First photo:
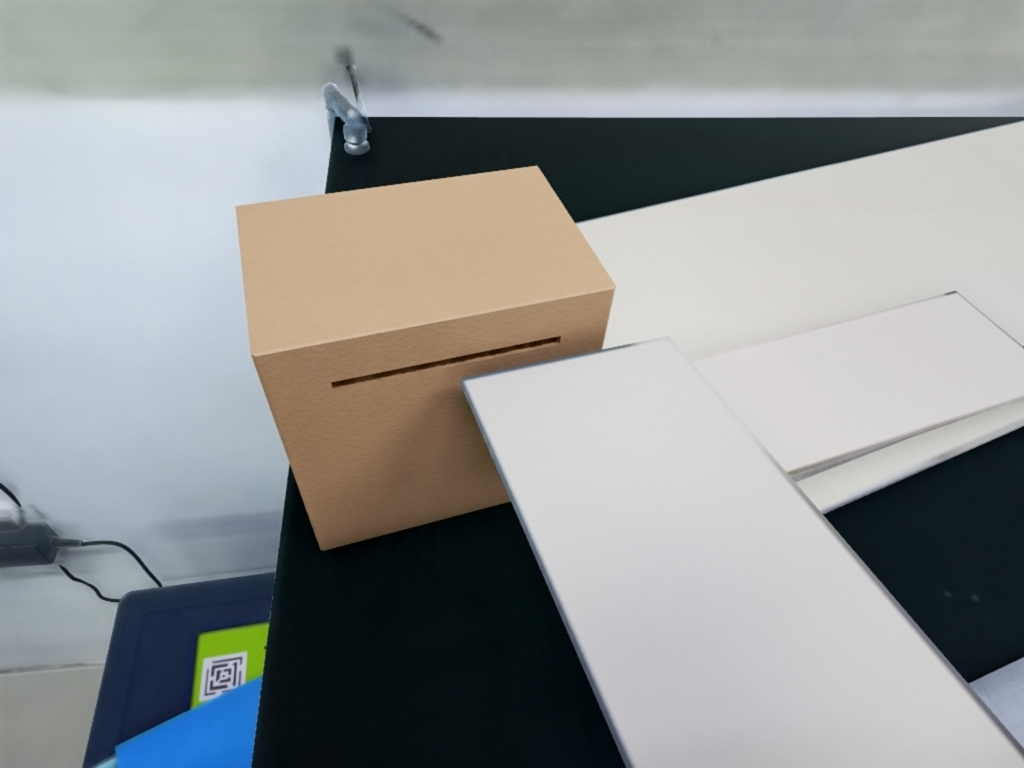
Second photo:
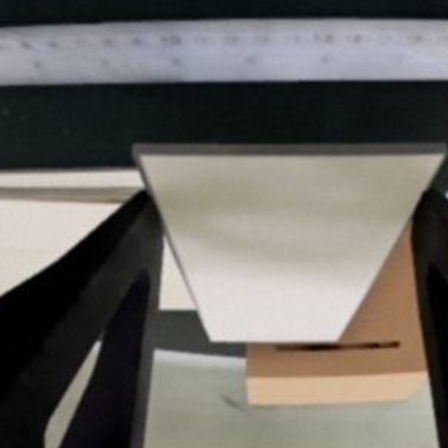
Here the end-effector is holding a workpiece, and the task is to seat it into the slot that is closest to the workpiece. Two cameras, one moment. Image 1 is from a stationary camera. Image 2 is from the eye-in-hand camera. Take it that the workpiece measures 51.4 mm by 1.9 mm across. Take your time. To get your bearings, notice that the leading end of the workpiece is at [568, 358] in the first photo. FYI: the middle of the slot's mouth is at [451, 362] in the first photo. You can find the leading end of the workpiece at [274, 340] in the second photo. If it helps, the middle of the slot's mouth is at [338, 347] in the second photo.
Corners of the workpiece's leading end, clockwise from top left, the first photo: [460, 378], [667, 333], [666, 340], [460, 385]
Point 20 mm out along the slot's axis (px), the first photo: [476, 431]
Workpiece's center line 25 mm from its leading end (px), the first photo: [615, 432]
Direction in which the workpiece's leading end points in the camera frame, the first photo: [-0.33, -0.63, 0.71]
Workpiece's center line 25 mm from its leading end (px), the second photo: [275, 327]
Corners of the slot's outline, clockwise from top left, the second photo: [275, 345], [399, 341], [400, 347], [275, 351]
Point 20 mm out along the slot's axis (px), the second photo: [344, 331]
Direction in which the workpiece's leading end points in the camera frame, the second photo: [-0.05, 0.55, 0.83]
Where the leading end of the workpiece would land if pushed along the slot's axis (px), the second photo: [274, 343]
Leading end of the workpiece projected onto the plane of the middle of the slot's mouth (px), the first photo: [561, 346]
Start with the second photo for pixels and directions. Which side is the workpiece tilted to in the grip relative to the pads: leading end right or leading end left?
Left
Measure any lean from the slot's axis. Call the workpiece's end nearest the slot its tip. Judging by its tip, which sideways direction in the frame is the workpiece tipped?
Left
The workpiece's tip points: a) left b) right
a
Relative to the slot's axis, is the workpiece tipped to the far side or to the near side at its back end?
Near side
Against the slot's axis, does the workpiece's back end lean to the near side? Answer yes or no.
Yes
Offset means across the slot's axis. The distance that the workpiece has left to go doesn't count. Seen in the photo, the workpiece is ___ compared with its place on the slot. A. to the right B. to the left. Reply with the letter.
B
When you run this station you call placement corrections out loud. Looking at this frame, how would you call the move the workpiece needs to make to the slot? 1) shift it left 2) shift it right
2
